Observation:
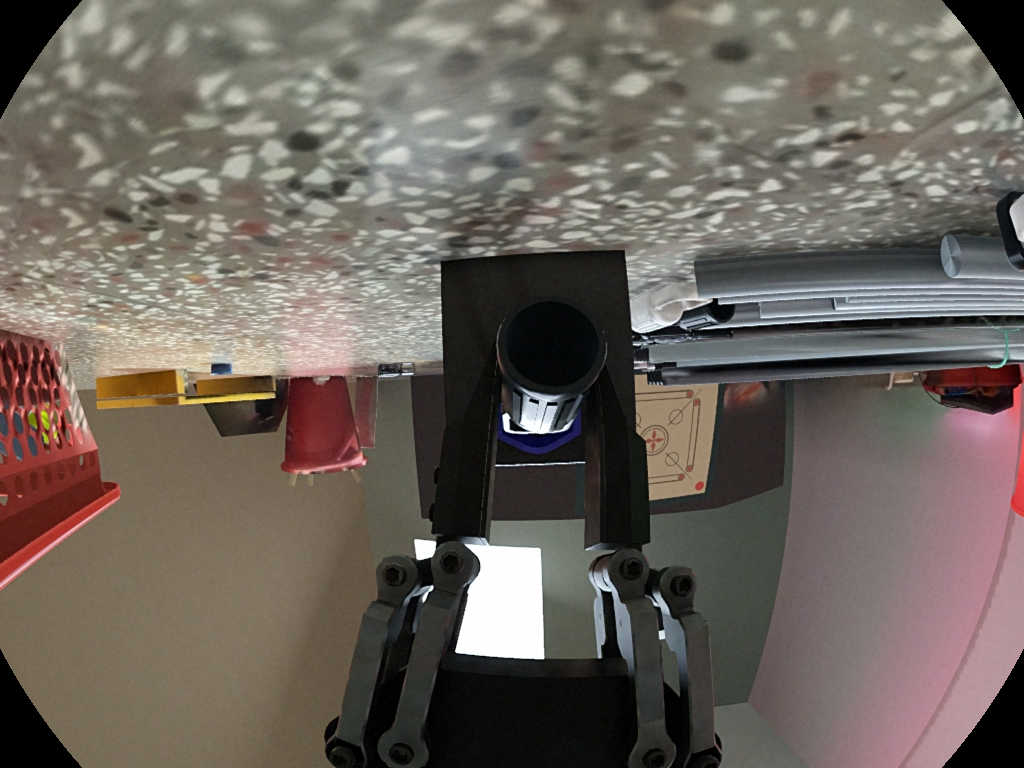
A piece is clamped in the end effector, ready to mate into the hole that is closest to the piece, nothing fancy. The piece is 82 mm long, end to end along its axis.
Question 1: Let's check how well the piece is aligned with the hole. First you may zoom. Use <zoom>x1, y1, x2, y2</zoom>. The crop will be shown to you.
<zoom>330, 220, 700, 590</zoom>
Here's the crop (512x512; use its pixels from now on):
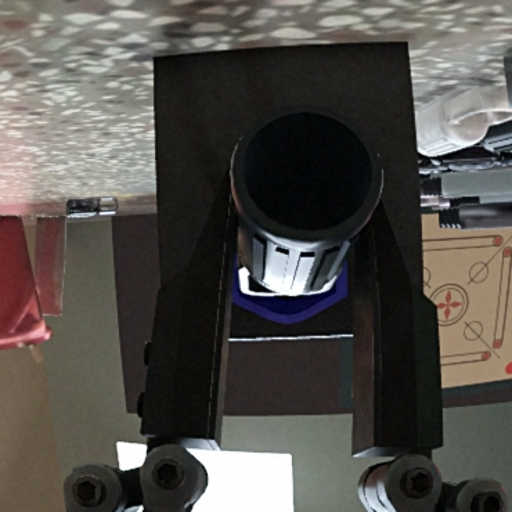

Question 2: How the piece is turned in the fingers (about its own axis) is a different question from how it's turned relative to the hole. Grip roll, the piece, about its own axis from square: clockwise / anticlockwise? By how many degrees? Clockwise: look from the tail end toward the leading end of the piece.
4° anticlockwise

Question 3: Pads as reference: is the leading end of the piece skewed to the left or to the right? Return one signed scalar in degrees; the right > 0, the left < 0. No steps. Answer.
1

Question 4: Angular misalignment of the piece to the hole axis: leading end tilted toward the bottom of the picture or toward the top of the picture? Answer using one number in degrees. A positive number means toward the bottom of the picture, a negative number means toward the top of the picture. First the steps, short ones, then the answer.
Leading end at (284, 279)
50 mm back along its center line: (295, 228)
If it were straight, that would be at (278, 302)
The difference has a component of 73.9 px toward the top of the picture
At about 4.35 px/mm, that's 73.9 / 4.35 = 17.0 mm
Its tail end leans asin(17.0 / 50) = 20° that way, so its leading end points toward the bottom of the picture
=> 20

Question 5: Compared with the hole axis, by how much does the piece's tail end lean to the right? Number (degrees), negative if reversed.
4
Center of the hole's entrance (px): (286, 277)
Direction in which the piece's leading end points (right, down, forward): [0.01, 0.33, 0.94]
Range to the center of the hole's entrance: 18.0 cm
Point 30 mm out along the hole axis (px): (284, 288)
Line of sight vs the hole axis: 6°
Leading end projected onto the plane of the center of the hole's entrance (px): (285, 278)
